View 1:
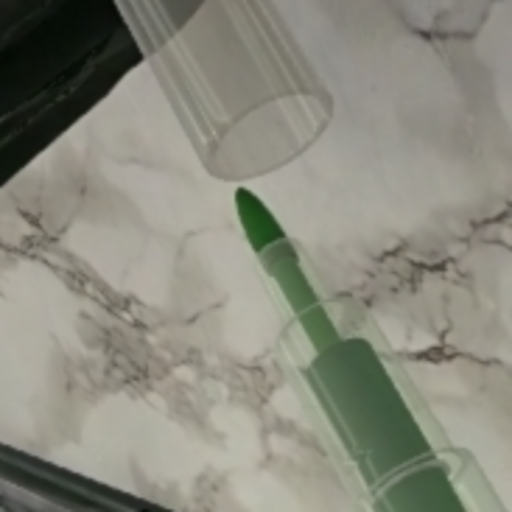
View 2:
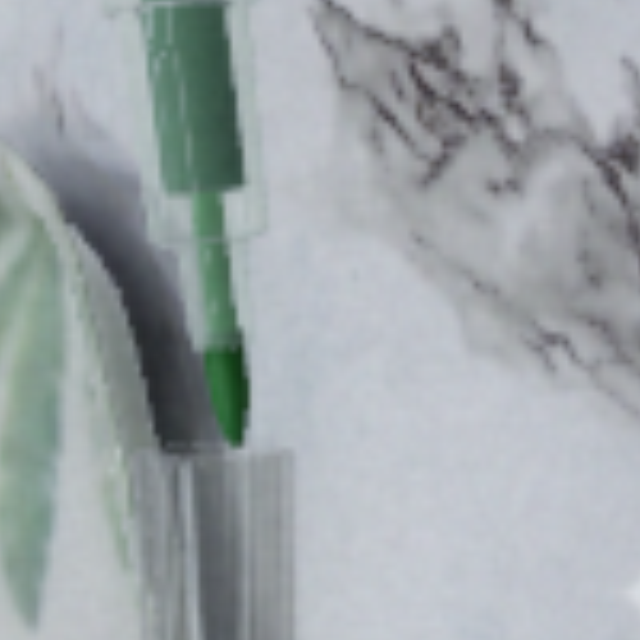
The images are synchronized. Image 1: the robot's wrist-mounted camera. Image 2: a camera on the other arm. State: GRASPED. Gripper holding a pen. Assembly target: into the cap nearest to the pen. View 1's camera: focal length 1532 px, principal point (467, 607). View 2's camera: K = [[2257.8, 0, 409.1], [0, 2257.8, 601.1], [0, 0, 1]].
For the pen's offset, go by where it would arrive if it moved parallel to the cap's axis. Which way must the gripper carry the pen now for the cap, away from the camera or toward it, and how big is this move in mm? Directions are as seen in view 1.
Toward the camera, 3.2 mm.
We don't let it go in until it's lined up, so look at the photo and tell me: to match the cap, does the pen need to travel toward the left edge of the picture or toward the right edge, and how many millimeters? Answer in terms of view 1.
Toward the right edge, 3.9 mm
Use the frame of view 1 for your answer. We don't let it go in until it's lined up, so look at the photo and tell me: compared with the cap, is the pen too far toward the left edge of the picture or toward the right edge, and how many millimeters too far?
Toward the left edge, 3.9 mm
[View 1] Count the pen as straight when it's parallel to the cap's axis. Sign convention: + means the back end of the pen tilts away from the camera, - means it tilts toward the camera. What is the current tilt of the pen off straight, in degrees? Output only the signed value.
-6.6
